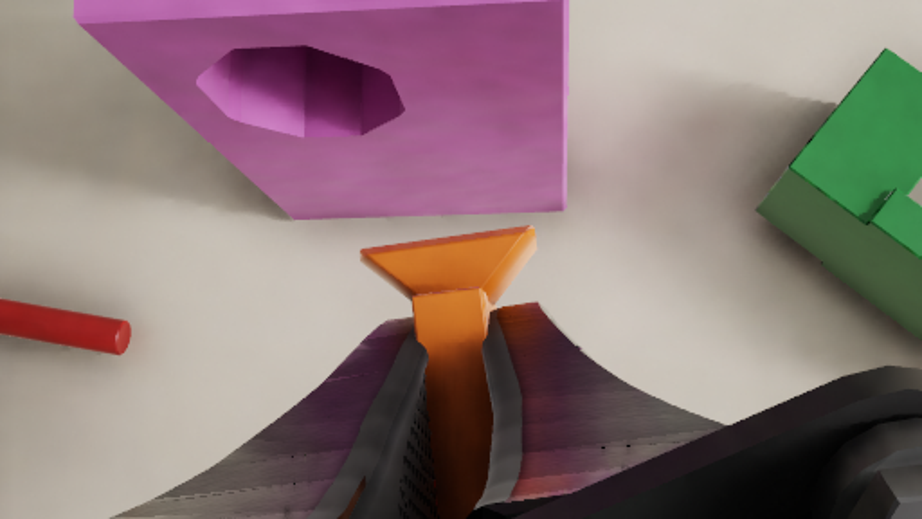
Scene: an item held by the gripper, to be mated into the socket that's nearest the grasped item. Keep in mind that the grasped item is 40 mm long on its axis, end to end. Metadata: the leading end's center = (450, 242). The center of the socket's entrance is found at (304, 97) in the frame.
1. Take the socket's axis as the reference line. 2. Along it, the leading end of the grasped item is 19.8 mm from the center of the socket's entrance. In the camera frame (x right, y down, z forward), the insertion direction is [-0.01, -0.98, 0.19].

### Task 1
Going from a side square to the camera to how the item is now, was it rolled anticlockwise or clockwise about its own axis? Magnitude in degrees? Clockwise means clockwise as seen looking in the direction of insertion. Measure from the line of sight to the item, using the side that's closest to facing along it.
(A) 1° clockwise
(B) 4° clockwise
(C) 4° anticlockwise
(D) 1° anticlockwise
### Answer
C
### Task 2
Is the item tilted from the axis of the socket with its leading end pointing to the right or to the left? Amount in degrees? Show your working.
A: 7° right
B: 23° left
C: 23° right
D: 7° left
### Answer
Leading end at (450, 242)
20 mm back along its center line: (474, 423)
If it were straight, that would be at (452, 425)
The difference has a component of 22.7 px to the right
At about 9.21 px/mm, that's 22.7 / 9.21 = 2.5 mm
Its tail end leans asin(2.5 / 20) = 7° that way, so its leading end points to the left
Answer: D
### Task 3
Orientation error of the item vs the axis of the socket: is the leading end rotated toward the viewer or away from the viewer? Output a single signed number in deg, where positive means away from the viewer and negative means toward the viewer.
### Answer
-4
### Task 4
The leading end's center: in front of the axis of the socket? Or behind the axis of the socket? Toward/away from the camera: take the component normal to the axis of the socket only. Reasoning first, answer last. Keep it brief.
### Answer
Leading end at (450, 242), socket at (304, 97)
Gap along the axis ≈ 19.8 mm
Pushed straight in, it lands at (449, 72)
Its miss has a component of 26.9 px toward the viewer
Scale that way ≈ 2.94 px/mm
Offset = 26.9 / 2.94 = 9.1 mm
Answer: In front
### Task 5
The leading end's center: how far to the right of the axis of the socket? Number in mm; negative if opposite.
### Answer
16.9
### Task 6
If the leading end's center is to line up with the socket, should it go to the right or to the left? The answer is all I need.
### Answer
Left
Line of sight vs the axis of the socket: 71°
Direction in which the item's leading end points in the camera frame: [-0.13, -0.99, 0.11]
